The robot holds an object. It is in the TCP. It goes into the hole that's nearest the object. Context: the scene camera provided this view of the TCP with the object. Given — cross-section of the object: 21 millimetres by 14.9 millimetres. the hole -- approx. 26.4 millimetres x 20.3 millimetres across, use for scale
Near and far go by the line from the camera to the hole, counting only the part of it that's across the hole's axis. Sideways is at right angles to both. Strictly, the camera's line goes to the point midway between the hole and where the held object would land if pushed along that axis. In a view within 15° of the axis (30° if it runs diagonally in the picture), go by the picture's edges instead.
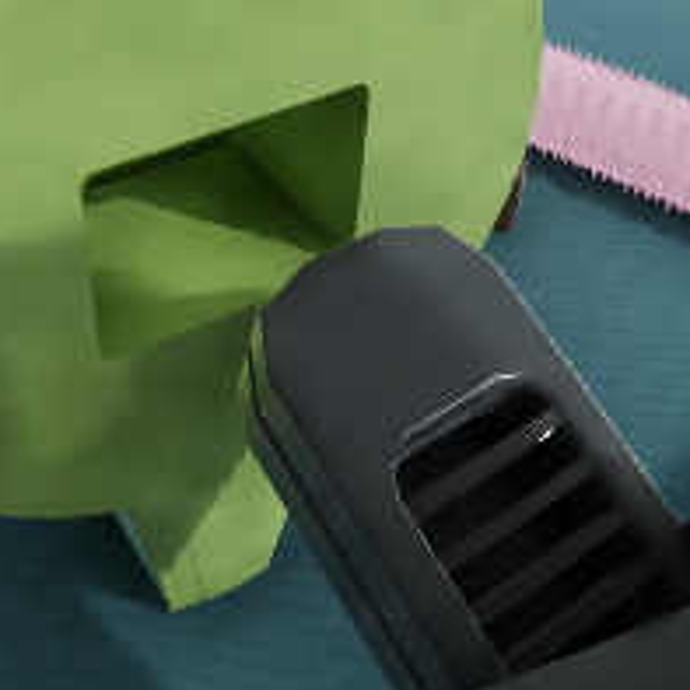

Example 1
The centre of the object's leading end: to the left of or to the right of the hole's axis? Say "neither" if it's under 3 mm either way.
neither
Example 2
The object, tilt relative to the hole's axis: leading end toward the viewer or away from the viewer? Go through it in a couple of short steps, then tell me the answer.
If it were straight, the object would be seen about 55° from end-on
It's seen about 72° from end-on
Its rear end leans 72 - 55 = 17° away from the viewer, so its leading end points toward the viewer
Final answer: Toward
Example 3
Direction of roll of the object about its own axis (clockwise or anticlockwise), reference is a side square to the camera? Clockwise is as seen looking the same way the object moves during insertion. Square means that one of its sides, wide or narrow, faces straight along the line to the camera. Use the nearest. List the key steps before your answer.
Across its leading end, its midline runs from (249, 323) to (390, 253)
Square to the camera, that would run from (251, 335) to (393, 238)
So it's rolled about 25° clockwise
Final answer: Clockwise
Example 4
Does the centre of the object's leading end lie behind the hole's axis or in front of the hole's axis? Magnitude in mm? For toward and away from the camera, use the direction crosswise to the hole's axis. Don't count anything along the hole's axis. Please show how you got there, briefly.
Leading end at (322, 287), hole at (235, 226)
Gap along the axis ≈ 7.0 mm
Pushed straight in, it lands at (277, 239)
Its miss has a component of 38.7 px away from the viewer
Scale that way ≈ 7.47 px/mm
Offset = 38.7 / 7.47 = 5.2 mm
Final answer: Behind, 5.2 mm
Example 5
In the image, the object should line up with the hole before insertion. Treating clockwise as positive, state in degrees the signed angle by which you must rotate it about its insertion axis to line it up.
+4°
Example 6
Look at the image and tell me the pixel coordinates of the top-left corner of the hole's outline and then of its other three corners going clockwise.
(79, 176), (371, 80), (352, 262), (100, 364)
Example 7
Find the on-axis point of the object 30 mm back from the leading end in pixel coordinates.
(524, 595)
